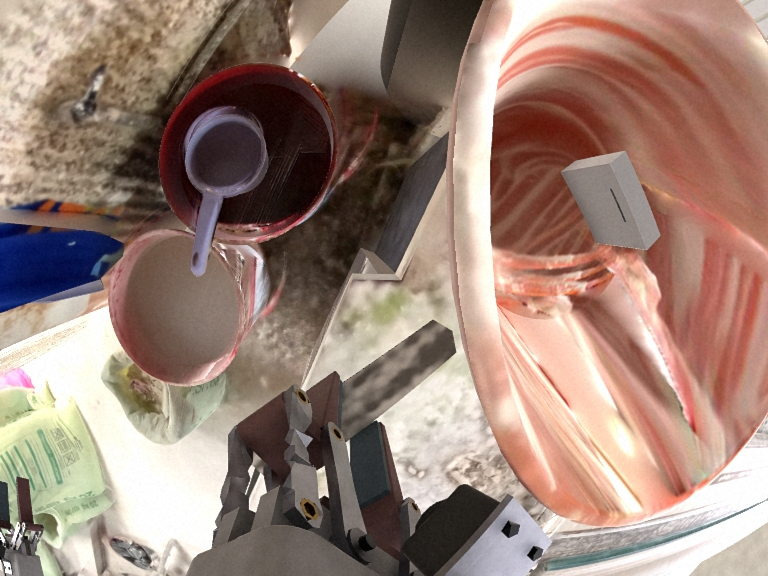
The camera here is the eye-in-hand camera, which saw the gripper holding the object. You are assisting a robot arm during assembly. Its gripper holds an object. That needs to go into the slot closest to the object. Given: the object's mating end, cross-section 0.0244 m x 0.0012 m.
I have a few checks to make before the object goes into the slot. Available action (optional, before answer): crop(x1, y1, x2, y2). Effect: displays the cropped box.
crop(200, 10, 640, 450)
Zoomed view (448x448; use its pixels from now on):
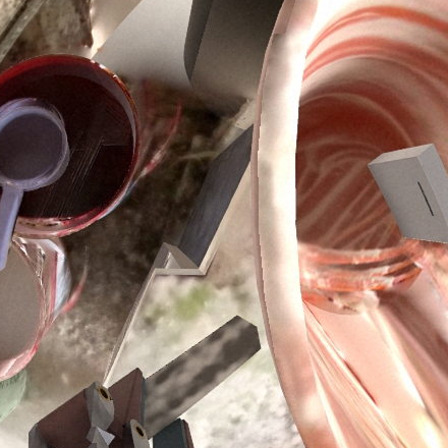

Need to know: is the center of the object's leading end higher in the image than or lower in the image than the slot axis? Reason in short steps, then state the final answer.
Leading end at (256, 326), slot at (425, 199)
Gap along the axis ≈ 137.0 mm
Pushed straight in, it lands at (421, 190)
Its miss has a component of 9.2 px toward the top of the picture
Scale that way ≈ 1.57 px/mm
Offset = 9.2 / 1.57 = 5.9 mm
Answer: higher

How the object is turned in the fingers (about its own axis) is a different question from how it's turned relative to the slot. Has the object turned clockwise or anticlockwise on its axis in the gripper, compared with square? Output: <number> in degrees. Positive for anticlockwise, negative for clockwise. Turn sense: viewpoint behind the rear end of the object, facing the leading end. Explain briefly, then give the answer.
Across its leading end, its midline runs from (253, 321) to (260, 331)
Square in the fingers, that would run from (253, 321) to (260, 331)
So it's rolled about 0°
Answer: 0

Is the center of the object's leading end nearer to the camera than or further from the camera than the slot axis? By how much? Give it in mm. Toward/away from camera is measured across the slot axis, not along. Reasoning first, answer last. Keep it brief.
Leading end at (256, 326), slot at (425, 199)
Gap along the axis ≈ 137.0 mm
Pushed straight in, it lands at (421, 190)
Its miss has a component of 1.6 px nearer to the camera
Scale that way ≈ 0.9 px/mm
Offset = 1.6 / 0.9 = 1.8 mm
Answer: nearer, 1.8 mm

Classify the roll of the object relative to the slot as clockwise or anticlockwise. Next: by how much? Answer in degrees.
anticlockwise, 1°

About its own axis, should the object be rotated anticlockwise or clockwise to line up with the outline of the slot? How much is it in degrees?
clockwise, 1°

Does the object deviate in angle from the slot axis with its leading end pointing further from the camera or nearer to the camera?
further

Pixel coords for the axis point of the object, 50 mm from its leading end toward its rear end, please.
(182, 383)

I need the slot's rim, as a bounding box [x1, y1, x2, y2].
[417, 181, 434, 216]

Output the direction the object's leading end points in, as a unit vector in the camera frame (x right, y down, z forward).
[0.79, -0.60, 0.07]

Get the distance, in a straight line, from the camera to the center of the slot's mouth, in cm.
24.6 cm
